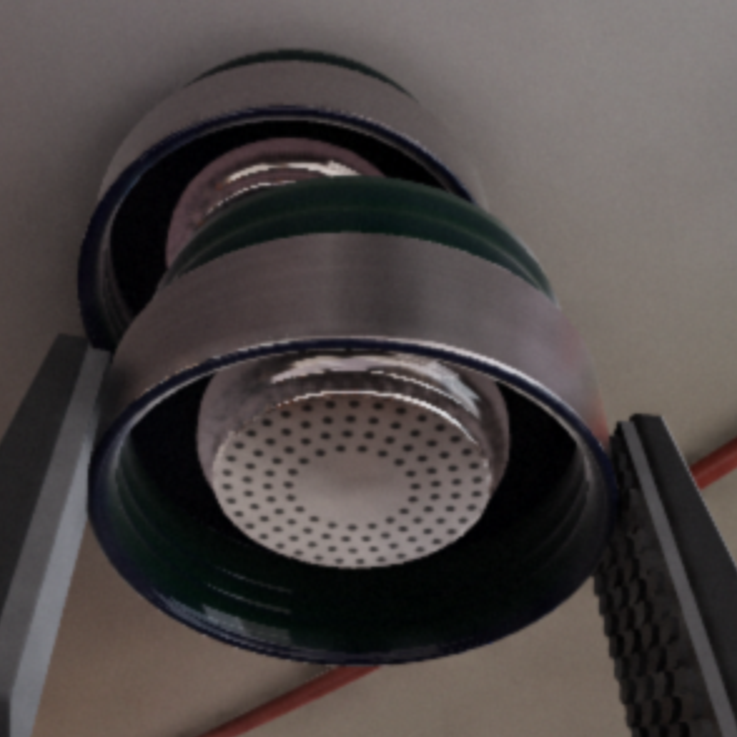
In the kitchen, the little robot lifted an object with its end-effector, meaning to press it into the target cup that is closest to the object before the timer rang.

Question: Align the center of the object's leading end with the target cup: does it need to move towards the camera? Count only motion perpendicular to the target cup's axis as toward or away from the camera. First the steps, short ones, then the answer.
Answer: Leading end at (356, 333), target cup at (289, 303)
Gap along the axis ≈ 13.7 mm
Pushed straight in, it lands at (354, 286)
Its miss has a component of 17.0 px towards the camera
Scale that way ≈ 5.38 px/mm
Offset = 17.0 / 5.38 = 3.2 mm
So: No

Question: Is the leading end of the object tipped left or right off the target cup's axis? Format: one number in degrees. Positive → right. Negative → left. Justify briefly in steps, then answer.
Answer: Leading end at (356, 333)
30 mm back along its center line: (351, 488)
If it were straight, that would be at (361, 458)
The difference has a component of 9.0 px left
At about 7.73 px/mm, that's 9.0 / 7.73 = 1.2 mm
Its tail end leans asin(1.2 / 30) = 2° that way, so its leading end points right
So: 2

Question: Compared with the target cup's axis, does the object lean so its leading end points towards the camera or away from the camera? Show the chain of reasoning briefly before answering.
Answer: If it were straight, the object would be seen about 33° from end-on
It's seen about 43° from end-on
Its tail end leans 43 - 33 = 10° away from the camera, so its leading end points towards the camera
So: Towards

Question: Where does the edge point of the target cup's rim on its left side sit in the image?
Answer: (86, 298)

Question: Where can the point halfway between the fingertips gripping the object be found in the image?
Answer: (352, 410)

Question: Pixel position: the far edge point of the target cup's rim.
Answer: (291, 462)

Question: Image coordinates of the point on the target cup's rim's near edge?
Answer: (287, 115)

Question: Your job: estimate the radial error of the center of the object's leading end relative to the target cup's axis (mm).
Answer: 10.7
